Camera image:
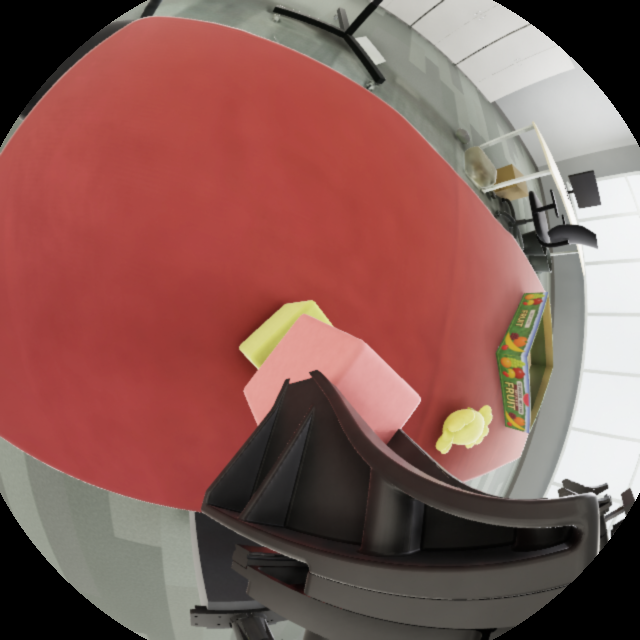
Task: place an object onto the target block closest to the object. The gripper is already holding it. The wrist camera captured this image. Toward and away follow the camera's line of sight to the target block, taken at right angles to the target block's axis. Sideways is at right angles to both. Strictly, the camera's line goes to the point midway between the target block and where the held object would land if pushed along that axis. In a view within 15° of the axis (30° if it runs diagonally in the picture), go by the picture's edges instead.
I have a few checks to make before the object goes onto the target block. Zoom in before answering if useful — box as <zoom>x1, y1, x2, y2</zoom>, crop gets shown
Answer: <zoom>150, 250, 370, 470</zoom>
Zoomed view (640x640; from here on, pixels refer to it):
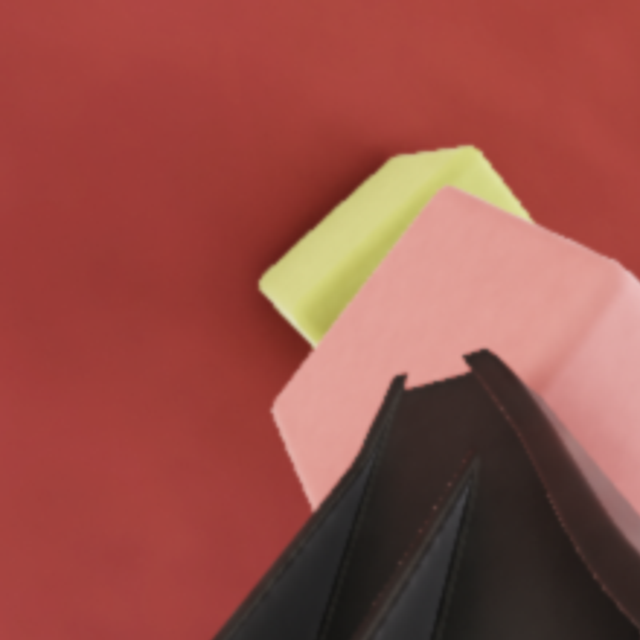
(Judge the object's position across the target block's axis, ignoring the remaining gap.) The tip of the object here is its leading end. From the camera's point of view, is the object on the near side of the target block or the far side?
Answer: The near side.
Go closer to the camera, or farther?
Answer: Farther.
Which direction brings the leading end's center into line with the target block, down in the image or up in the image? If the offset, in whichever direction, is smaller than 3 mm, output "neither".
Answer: Up
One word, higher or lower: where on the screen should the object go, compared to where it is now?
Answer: higher
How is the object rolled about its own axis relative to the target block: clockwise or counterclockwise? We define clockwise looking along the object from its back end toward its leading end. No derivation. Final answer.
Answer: Counterclockwise
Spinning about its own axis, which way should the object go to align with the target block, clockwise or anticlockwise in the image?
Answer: It should go clockwise.
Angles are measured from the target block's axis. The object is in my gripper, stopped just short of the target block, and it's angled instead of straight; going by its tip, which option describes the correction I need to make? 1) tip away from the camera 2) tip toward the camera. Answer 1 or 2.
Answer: 1
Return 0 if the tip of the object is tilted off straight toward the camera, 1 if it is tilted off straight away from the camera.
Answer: 0
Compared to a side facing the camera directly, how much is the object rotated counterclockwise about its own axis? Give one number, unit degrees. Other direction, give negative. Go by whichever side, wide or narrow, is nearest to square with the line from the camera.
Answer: 8.6
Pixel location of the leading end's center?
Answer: (455, 366)
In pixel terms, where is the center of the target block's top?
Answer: (467, 318)
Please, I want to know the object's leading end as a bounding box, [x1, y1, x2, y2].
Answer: [267, 180, 612, 513]
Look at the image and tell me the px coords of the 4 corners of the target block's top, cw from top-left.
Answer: (295, 313), (477, 143), (610, 318), (460, 481)
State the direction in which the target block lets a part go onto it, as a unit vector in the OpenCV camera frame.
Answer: [-0.45, -0.01, 0.90]
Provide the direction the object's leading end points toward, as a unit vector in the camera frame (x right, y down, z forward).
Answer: [-0.45, -0.21, 0.87]
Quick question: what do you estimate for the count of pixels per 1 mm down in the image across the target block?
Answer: 4.2
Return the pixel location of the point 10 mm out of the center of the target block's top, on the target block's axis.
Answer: (486, 325)
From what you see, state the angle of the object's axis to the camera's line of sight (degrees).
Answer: 34.4
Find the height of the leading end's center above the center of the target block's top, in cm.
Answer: 1.23
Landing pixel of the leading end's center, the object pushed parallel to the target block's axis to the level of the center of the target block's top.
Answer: (434, 355)
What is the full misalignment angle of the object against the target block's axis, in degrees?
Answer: 11.3
